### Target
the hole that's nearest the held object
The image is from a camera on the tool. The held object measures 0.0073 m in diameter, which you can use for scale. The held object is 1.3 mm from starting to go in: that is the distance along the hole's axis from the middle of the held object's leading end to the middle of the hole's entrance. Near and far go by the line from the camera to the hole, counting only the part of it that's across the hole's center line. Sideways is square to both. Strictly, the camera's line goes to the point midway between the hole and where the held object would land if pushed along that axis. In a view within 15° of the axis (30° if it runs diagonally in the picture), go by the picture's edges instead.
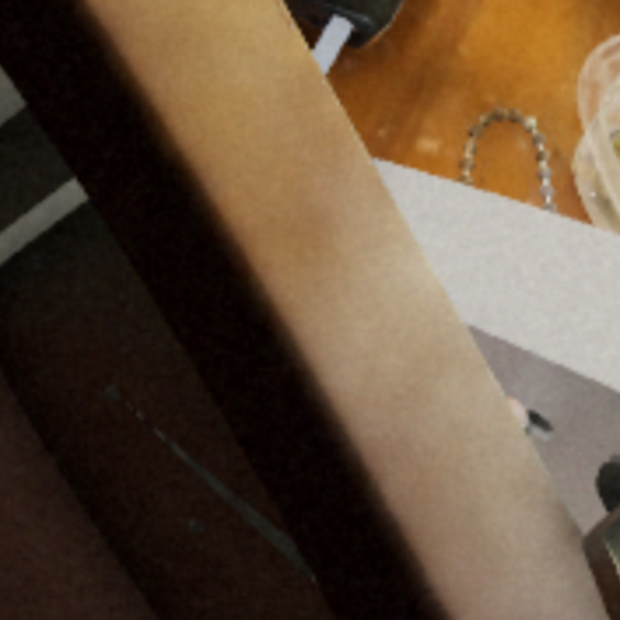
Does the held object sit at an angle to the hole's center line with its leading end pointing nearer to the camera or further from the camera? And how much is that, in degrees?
Unclear from this view: somewhere between 7° nearer and 20° further. I'd look again from closer, or from another side.
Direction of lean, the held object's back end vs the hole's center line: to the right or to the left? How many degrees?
Hard to tell from this view: somewhere between 23° left and 4° right. I'd look again from closer, or from another side.
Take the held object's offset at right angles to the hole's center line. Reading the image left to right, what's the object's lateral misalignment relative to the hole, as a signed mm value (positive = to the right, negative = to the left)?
-5.5 mm
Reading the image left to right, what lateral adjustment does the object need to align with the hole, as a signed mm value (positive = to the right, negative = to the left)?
+5.5 mm
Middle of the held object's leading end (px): [517, 410]
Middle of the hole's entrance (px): [538, 426]
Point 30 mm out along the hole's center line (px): [448, 523]
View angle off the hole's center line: 63°
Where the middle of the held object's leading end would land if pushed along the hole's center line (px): [521, 406]
